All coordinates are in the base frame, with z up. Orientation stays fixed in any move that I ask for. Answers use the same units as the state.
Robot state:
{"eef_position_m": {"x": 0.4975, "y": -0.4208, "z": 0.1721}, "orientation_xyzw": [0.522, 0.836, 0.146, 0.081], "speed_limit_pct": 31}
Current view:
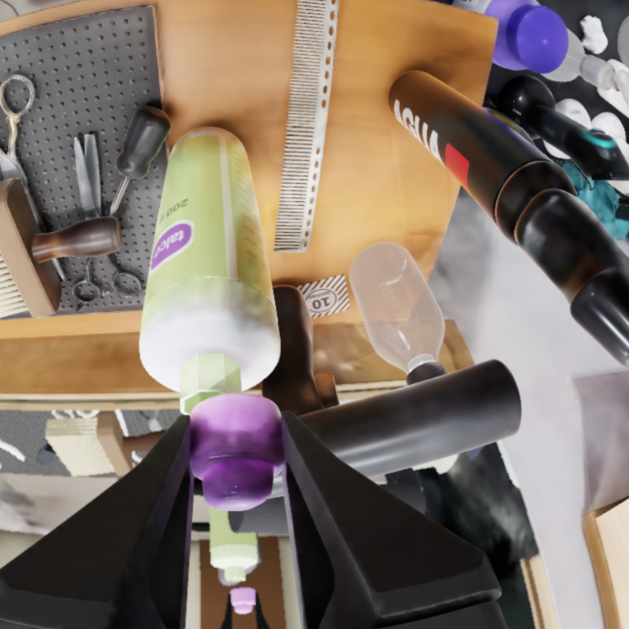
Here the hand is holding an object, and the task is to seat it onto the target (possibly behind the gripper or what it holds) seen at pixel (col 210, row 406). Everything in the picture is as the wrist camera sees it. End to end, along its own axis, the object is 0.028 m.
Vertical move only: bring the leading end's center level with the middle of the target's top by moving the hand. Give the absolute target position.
{"x": 0.4975, "y": -0.4208, "z": 0.1616}

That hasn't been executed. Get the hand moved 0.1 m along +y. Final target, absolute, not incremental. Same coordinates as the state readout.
{"x": 0.4975, "y": -0.3208, "z": 0.1721}
